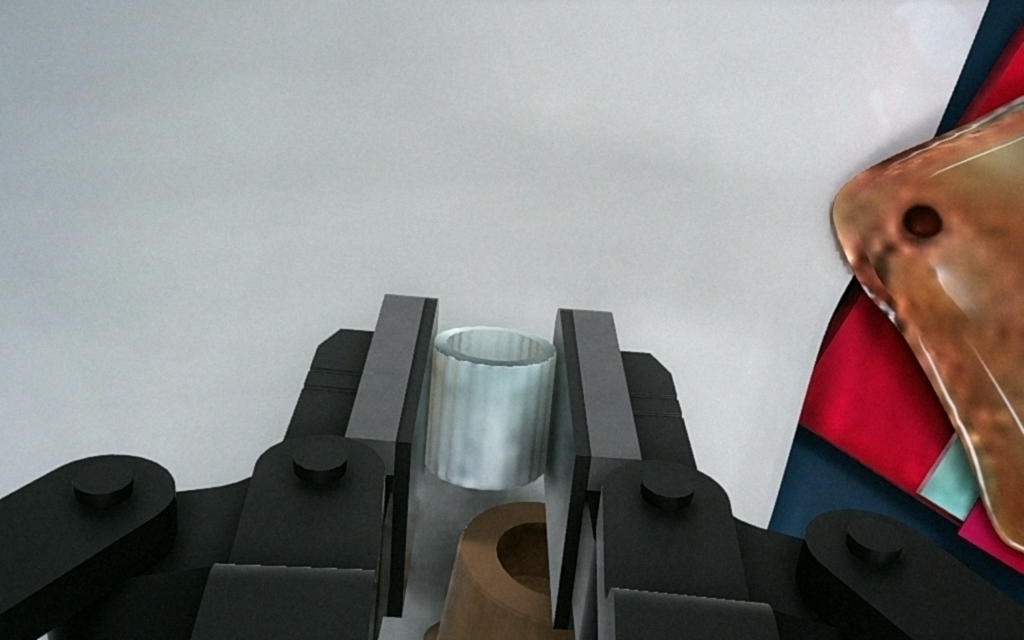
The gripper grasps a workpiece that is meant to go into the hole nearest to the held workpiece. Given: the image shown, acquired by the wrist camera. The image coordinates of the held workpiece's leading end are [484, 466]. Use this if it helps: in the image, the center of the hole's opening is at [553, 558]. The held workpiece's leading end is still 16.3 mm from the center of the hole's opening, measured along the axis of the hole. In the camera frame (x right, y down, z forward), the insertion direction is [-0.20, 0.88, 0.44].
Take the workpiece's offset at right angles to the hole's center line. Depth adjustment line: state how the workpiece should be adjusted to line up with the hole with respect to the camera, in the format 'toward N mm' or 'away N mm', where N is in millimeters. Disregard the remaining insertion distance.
away 7 mm
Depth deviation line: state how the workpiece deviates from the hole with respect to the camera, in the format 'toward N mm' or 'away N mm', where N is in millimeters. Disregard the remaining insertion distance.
toward 7 mm
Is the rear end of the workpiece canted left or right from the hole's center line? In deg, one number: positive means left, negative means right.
8
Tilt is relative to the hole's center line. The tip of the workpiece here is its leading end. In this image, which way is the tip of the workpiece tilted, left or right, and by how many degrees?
Right, 8 degrees
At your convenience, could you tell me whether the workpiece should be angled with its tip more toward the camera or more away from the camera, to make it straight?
Away
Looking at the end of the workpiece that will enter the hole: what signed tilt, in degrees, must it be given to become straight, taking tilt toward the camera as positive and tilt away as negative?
-9°
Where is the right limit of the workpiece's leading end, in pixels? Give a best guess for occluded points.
[544, 474]
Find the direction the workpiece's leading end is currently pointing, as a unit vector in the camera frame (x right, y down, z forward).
[-0.09, 0.95, 0.29]
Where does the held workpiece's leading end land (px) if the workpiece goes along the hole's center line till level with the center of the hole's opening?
[460, 566]
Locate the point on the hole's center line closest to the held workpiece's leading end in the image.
[580, 462]
